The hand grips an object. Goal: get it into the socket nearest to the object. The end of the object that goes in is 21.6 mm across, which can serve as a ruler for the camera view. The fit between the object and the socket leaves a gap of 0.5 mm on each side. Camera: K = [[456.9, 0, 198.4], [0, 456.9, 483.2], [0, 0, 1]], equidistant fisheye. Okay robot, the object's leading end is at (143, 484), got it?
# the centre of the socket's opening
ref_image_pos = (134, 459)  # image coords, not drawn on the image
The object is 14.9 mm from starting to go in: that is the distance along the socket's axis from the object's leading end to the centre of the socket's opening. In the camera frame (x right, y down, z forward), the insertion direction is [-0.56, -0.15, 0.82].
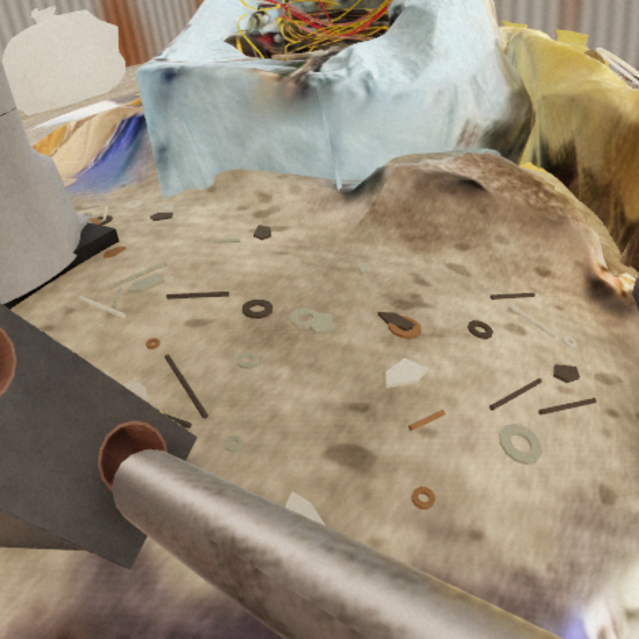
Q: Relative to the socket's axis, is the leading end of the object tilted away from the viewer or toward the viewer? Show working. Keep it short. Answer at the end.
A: If it were straight, the object would be seen about 29° from end-on
It's seen about 33° from end-on
Its tail end leans 33 - 29 = 4° away from the viewer, so its leading end points toward the viewer
Answer: toward

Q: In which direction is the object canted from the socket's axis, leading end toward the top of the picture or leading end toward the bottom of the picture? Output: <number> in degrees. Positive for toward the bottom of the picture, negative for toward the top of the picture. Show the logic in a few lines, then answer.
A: Leading end at (143, 484)
50 mm back along its center line: (259, 554)
If it were straight, that would be at (258, 522)
The difference has a component of 30.8 px toward the bottom of the picture
At about 4.94 px/mm, that's 30.8 / 4.94 = 6.2 mm
Its tail end leans asin(6.2 / 50) = 7° that way, so its leading end points toward the top of the picture
Answer: -7

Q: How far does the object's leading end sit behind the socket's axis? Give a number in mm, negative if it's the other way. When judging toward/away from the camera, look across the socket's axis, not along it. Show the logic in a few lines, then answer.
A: Leading end at (143, 484), socket at (134, 459)
Gap along the axis ≈ 14.9 mm
Pushed straight in, it lands at (122, 476)
Its miss has a component of 6.8 px toward the viewer
Scale that way ≈ 2.81 px/mm
Offset = 6.8 / 2.81 = 2.4 mm
Answer: -2.4
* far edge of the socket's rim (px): (164, 469)
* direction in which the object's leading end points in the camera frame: [-0.57, -0.29, 0.77]
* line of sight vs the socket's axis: 27°
